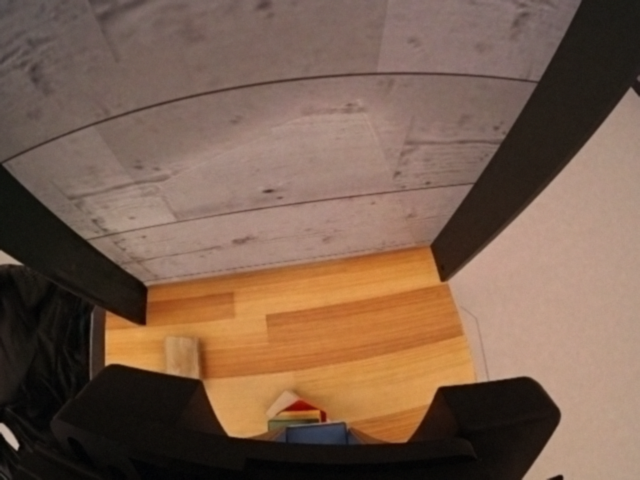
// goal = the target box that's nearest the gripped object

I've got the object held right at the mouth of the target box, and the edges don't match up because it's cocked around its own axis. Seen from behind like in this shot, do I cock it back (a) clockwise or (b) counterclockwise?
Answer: a

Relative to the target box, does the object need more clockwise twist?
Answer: Yes.

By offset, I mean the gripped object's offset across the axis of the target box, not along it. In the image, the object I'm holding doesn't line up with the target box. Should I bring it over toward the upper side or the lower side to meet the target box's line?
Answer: upper

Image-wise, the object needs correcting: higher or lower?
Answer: Higher

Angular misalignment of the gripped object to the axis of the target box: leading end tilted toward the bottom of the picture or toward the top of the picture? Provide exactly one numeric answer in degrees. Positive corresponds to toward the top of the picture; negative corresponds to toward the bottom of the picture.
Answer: -6

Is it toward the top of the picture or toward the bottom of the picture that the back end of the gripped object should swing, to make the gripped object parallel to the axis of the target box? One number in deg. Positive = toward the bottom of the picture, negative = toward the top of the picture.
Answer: +6

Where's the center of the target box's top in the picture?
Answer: (294, 443)

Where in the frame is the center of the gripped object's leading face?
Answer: (318, 449)

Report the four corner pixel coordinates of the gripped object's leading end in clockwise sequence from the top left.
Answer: (288, 425), (341, 420), (347, 473), (293, 477)

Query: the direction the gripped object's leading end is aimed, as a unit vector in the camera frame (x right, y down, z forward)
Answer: [-0.01, 0.52, 0.86]

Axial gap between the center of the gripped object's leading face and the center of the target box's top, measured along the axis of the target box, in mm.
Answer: Unclear when looking along the axis: roughly 2 to 22 mm. A side view would settle it.

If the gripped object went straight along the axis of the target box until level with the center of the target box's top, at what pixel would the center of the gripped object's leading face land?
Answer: (317, 447)

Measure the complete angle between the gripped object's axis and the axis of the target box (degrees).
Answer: 6 degrees
